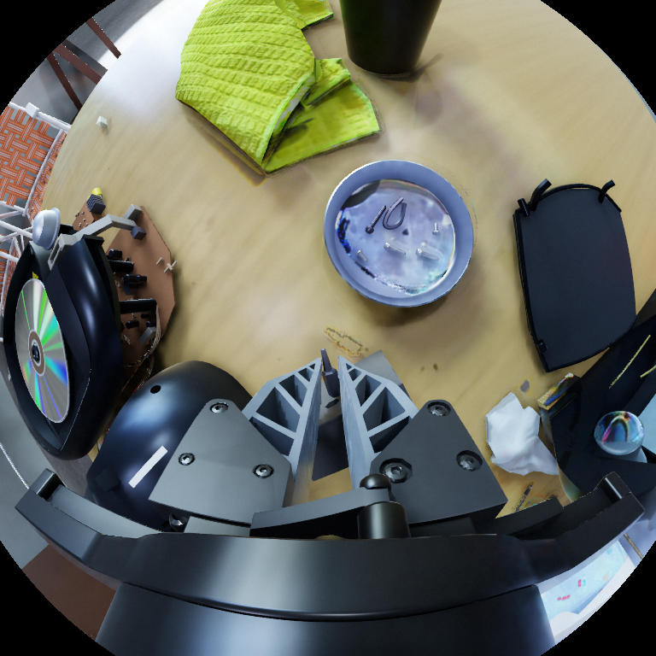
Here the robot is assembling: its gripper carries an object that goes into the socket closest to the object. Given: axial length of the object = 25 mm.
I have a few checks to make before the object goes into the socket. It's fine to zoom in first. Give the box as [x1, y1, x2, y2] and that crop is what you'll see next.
[280, 330, 380, 430]
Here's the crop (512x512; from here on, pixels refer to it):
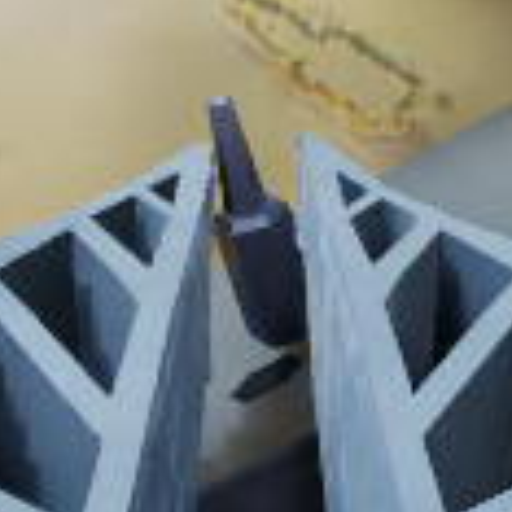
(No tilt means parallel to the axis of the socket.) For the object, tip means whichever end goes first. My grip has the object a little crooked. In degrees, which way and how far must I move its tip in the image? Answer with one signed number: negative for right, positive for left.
-11°
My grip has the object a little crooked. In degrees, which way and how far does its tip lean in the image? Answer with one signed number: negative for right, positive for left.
11°
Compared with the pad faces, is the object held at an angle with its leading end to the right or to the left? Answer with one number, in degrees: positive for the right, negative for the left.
16
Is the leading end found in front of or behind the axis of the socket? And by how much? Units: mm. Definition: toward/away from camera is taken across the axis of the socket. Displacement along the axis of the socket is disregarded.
behind, 1.4 mm
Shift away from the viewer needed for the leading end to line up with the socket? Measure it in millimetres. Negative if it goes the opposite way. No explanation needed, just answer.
-1.4
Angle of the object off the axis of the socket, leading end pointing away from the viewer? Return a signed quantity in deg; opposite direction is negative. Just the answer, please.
16
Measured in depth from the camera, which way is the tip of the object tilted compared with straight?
Away from the camera
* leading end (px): [288, 330]
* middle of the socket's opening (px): [267, 378]
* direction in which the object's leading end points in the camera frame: [0.28, 0.91, 0.31]
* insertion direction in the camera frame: [0.50, 0.86, 0.07]
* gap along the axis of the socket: 2.4 mm
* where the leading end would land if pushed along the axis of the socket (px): [301, 351]
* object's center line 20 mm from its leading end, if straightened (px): [177, 149]
